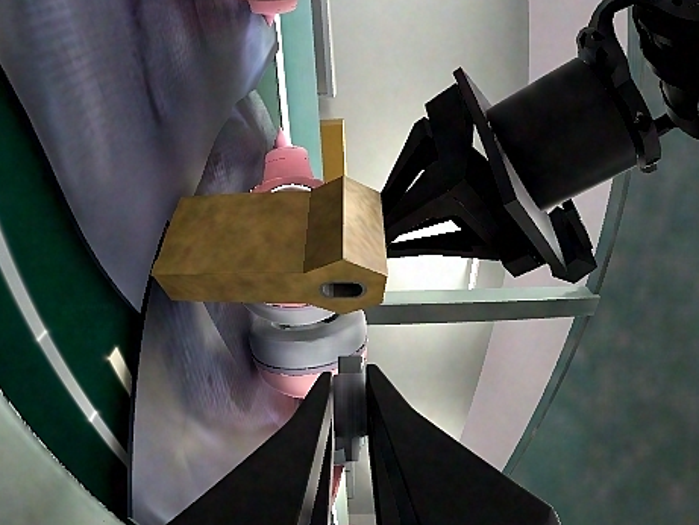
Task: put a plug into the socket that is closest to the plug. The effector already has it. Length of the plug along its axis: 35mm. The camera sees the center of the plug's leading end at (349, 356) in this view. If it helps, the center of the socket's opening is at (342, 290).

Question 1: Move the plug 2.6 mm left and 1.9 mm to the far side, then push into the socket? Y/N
No. Swing the plug's back end 5° to the near side, pivoting on its leading end. Then make that move, and guide it straight in.
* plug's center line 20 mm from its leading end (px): (351, 416)
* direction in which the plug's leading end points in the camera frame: [0.00, -0.86, 0.51]
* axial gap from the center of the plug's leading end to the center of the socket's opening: 28.3 mm
